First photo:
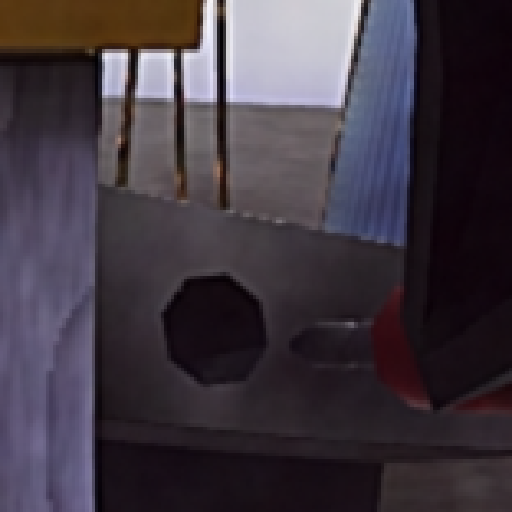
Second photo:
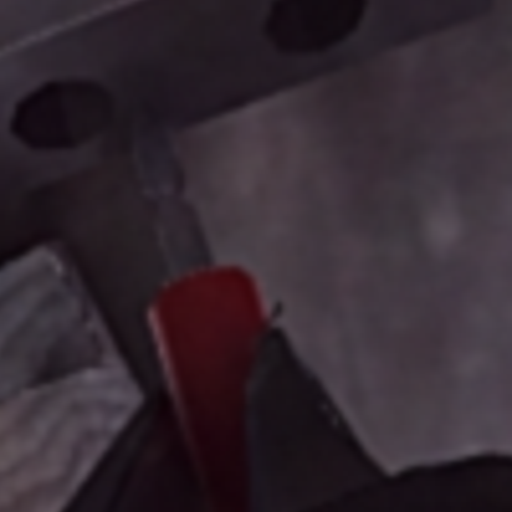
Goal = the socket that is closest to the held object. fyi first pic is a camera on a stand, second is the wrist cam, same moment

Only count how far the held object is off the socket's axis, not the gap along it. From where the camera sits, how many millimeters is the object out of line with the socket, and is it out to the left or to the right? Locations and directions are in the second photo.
11.4 mm, to the right

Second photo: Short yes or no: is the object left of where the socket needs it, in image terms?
No

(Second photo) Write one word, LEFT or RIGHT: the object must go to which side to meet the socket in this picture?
LEFT

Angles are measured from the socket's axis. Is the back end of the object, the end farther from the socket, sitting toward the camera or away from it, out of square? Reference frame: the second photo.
Away from it
